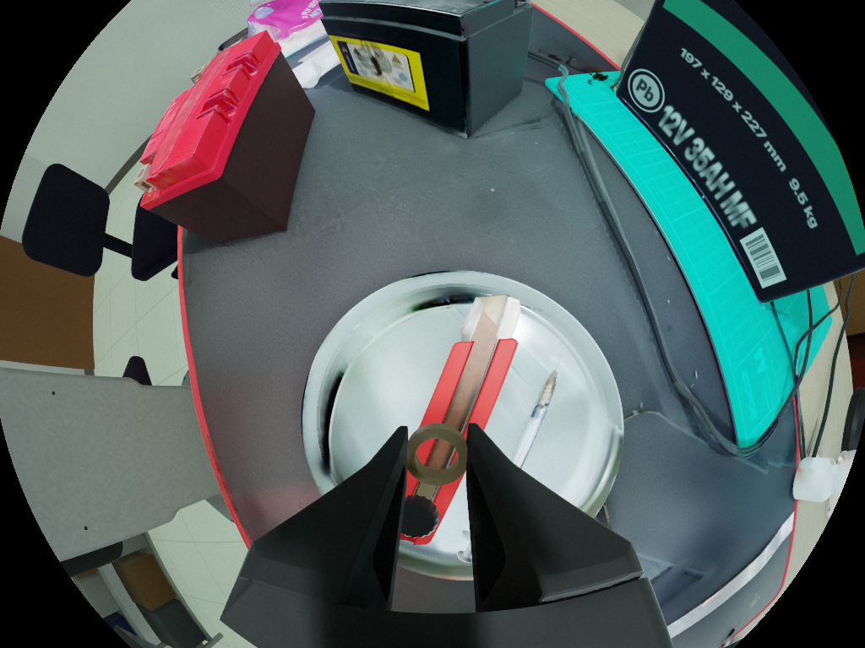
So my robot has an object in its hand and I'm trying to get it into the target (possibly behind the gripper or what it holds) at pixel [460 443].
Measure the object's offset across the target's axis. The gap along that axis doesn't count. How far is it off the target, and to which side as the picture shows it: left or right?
9 mm to the left
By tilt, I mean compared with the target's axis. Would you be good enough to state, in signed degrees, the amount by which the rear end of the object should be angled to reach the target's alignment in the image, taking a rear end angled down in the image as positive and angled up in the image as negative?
-8°
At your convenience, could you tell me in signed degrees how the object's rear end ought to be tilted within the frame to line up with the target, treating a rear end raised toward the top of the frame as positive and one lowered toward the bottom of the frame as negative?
+8°
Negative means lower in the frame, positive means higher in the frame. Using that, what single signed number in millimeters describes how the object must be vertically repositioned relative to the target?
-1 mm
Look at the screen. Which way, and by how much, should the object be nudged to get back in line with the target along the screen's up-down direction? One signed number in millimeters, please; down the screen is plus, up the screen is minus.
+1 mm
